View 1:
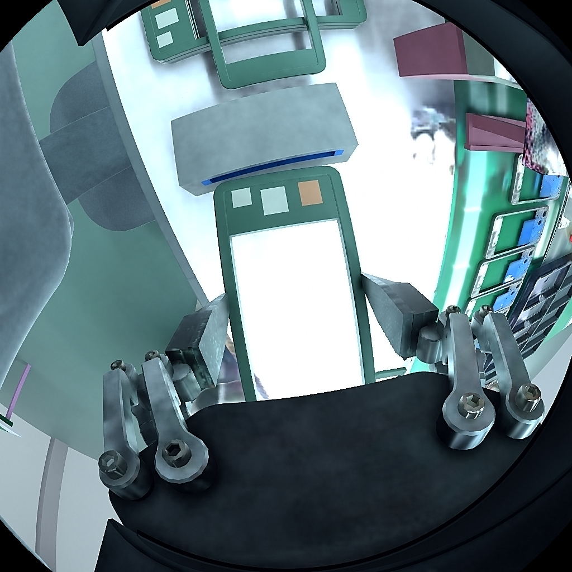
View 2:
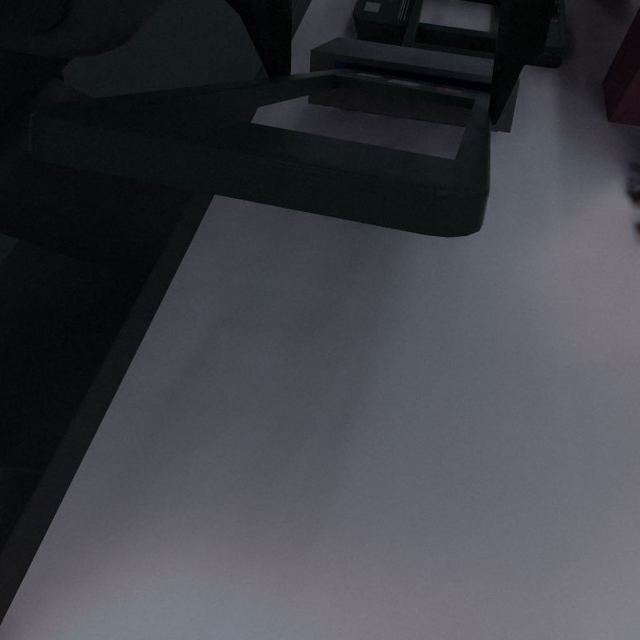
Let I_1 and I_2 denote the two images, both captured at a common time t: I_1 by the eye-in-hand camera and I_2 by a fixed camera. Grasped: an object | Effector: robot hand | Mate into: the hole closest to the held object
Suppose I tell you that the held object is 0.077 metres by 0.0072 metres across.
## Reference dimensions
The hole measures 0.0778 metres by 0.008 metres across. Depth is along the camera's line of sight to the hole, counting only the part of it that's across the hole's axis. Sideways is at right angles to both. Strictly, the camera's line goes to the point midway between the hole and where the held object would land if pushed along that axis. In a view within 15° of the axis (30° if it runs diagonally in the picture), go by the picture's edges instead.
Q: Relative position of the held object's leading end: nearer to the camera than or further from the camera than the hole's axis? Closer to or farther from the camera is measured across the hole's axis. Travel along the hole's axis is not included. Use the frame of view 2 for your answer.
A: further

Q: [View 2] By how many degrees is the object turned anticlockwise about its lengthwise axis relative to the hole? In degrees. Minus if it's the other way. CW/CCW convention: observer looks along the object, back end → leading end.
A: -1

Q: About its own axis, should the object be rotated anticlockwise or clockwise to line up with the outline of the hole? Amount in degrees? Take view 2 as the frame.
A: anticlockwise, 1°

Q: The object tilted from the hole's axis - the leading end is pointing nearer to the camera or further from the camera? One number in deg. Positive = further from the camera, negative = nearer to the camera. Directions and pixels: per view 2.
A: 7

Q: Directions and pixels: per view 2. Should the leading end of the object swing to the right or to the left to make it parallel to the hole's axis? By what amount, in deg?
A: left, 6°
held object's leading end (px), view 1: [275, 174]
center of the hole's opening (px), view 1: [272, 164]
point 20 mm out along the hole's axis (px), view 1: [279, 195]
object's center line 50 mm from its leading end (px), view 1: [288, 253]
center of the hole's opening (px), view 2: [417, 81]
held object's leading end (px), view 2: [416, 87]
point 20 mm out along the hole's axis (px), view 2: [412, 90]
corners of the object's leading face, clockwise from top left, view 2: [351, 69], [484, 92], [481, 105], [349, 82]
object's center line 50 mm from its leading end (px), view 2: [395, 97]
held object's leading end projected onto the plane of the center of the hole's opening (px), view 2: [417, 84]
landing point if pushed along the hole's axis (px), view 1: [273, 165]

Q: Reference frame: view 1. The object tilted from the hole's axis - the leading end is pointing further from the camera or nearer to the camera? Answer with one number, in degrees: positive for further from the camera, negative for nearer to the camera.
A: 9

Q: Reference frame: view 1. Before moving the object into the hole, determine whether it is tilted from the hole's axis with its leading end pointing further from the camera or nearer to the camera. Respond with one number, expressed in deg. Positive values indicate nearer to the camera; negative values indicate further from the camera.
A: -9
